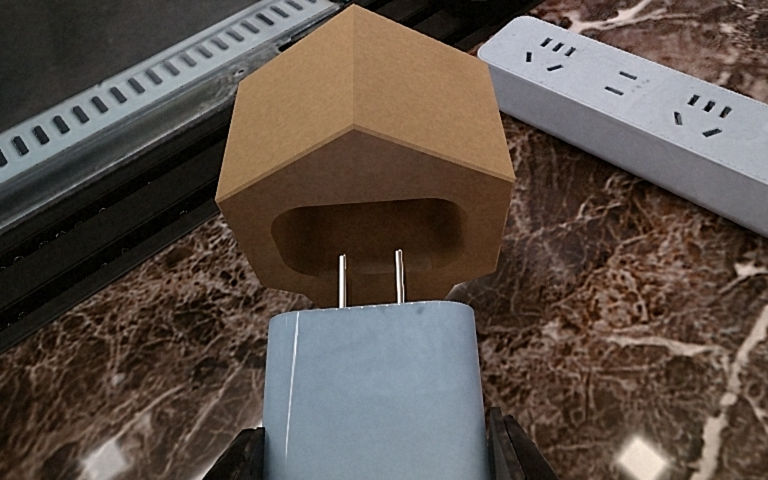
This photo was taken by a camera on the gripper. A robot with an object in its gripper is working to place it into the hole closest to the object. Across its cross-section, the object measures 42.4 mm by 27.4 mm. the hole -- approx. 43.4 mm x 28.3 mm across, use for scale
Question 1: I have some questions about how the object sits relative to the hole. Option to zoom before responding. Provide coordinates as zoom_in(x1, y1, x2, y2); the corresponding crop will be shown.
zoom_in(170, 80, 570, 480)
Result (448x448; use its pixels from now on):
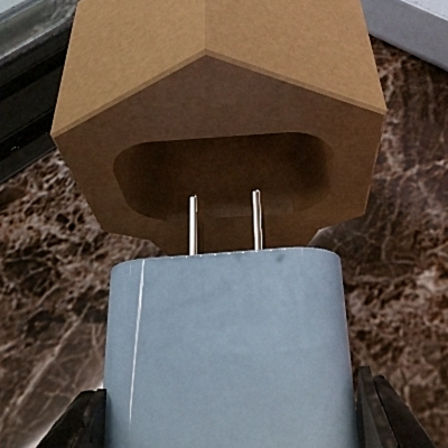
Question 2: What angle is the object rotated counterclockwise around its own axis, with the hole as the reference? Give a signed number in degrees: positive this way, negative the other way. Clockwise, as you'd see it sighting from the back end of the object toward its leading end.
7
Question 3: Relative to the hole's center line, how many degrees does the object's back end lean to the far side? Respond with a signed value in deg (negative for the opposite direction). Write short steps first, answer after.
If it were straight, the object would be seen about 57° from end-on
It's seen about 68° from end-on
Its back end leans 68 - 57 = 11° to the far side, so its leading end points to the near side
Final answer: 11
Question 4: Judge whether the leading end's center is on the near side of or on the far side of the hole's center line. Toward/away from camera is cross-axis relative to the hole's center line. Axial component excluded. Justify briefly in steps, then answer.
Leading end at (227, 195), hole at (225, 180)
Gap along the axis ≈ 2.5 mm
Pushed straight in, it lands at (227, 185)
Its miss has a component of 4.5 px to the far side
Scale that way ≈ 2.77 px/mm
Offset = 4.5 / 2.77 = 1.6 mm
Final answer: far side
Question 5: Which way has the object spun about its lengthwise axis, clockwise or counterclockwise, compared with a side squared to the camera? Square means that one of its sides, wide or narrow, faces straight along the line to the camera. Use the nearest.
counterclockwise
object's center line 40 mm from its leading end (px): (231, 407)
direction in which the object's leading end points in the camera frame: [-0.03, -0.91, 0.41]
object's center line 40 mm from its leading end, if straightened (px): (232, 400)
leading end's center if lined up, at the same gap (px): (225, 191)
